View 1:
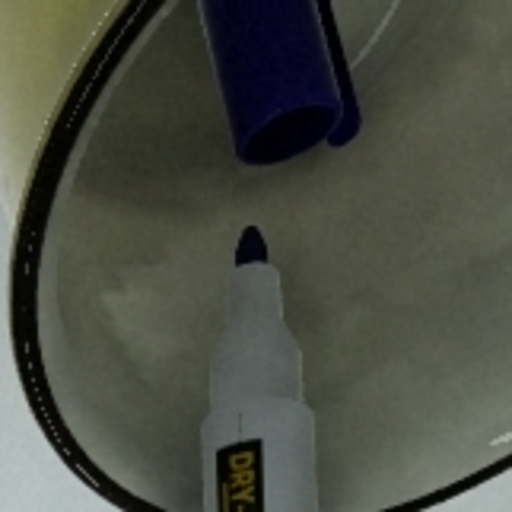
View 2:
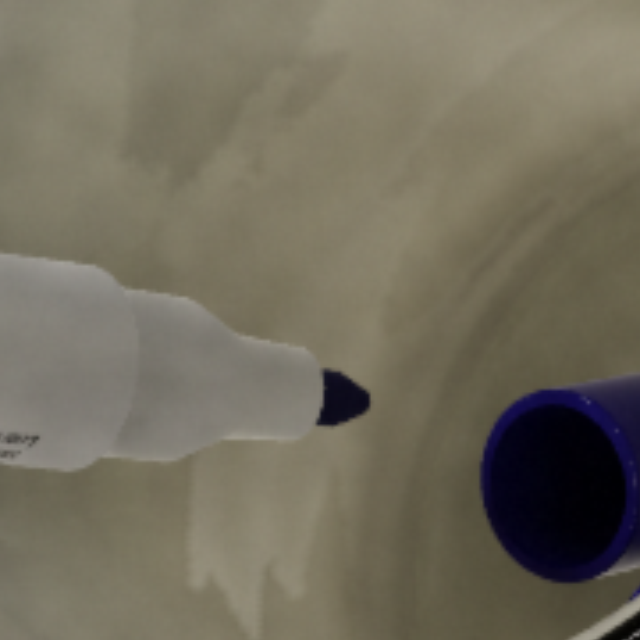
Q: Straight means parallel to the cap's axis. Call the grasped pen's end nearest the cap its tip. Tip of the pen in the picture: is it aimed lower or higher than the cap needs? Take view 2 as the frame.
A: lower

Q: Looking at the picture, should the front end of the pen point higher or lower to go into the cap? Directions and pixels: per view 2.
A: higher

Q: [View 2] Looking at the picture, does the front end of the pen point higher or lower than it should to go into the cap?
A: lower

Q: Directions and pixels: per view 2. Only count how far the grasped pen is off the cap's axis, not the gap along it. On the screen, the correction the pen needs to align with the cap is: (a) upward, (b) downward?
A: (b) downward

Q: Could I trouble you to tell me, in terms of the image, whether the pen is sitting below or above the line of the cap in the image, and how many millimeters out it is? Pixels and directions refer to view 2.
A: Above, 10 mm

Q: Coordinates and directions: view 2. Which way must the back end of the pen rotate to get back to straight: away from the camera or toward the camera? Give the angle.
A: Toward the camera, 10°

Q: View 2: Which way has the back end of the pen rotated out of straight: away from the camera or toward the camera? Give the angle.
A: Away from the camera, 10°

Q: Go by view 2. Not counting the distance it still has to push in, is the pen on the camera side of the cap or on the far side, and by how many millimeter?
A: On the far side, 7 mm.
